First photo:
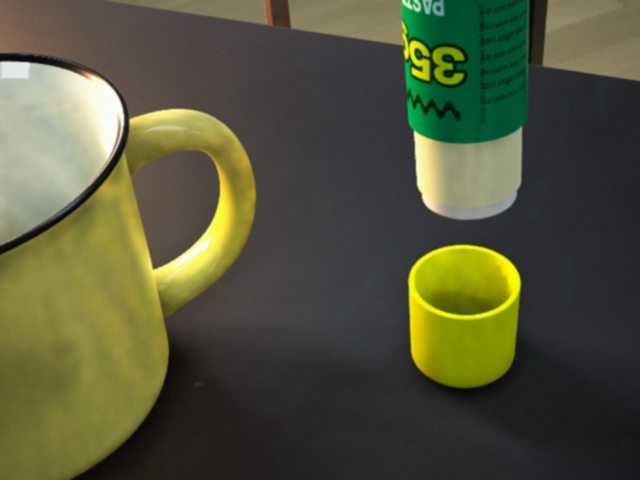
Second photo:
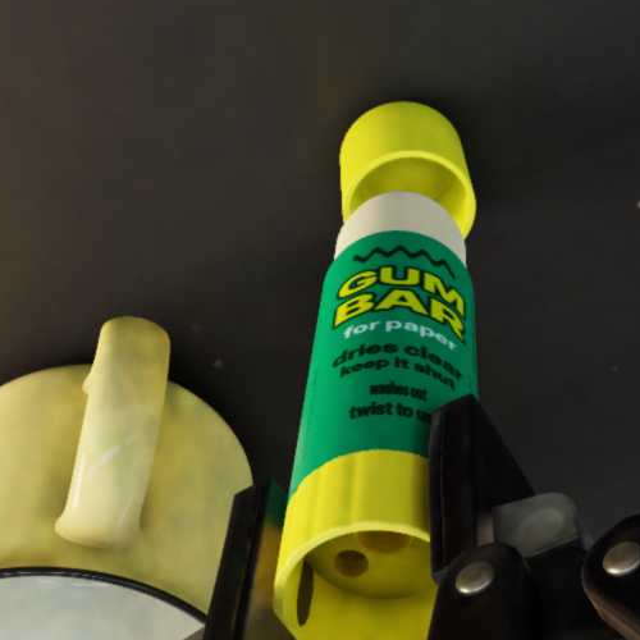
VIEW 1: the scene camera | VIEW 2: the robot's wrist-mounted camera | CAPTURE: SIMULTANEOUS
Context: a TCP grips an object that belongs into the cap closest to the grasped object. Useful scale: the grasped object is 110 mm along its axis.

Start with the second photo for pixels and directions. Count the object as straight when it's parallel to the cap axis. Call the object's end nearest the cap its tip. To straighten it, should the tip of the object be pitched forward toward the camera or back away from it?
The tip should be pitched forward toward the camera.

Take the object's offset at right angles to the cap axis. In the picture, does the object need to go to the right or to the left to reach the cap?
It needs to go to the right.

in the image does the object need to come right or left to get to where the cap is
right

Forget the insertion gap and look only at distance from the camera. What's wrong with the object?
Too close to the camera.

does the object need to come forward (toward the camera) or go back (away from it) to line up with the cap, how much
back, 6.1 mm

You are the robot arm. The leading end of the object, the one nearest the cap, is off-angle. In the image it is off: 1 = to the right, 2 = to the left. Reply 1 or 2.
1
